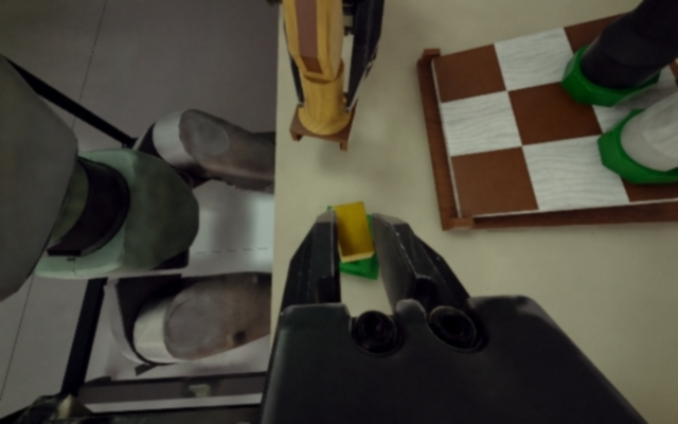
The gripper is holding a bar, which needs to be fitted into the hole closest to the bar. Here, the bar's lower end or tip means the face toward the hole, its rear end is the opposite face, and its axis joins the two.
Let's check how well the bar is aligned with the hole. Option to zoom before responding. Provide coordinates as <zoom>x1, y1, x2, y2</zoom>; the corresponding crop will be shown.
<zoom>300, 190, 410, 300</zoom>
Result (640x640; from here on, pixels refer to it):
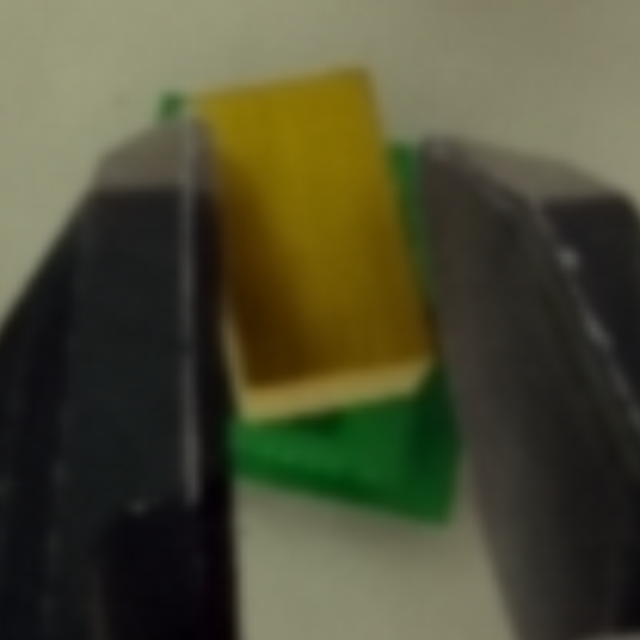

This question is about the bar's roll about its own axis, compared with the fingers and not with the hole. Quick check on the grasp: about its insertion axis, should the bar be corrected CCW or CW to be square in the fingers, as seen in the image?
CW

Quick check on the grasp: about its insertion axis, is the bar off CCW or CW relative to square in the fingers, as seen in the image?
CCW

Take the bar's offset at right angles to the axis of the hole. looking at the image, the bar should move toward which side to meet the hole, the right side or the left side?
the right side

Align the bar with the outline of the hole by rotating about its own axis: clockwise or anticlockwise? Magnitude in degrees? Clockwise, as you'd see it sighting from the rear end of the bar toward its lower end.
23° clockwise

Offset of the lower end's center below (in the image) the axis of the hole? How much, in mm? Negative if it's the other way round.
0.2

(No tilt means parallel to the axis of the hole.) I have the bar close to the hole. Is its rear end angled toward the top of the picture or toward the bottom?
Top

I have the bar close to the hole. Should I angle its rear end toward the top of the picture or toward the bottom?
Bottom
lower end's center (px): [301, 267]
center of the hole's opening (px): [299, 306]
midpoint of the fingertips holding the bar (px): [303, 172]
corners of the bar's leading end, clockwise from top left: [191, 152], [355, 123], [420, 391], [242, 425]
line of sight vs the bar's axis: 16°
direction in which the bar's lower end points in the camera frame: [0.01, 0.37, 0.93]
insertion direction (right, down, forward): [0.00, 0.25, 0.97]

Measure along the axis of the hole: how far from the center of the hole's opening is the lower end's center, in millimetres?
Unclear from nearly end-on: about 21 to 37 mm. A side view would settle it.
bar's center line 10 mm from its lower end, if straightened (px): [308, 250]
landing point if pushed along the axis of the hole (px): [285, 308]
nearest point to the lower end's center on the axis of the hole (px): [319, 265]
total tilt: 8°
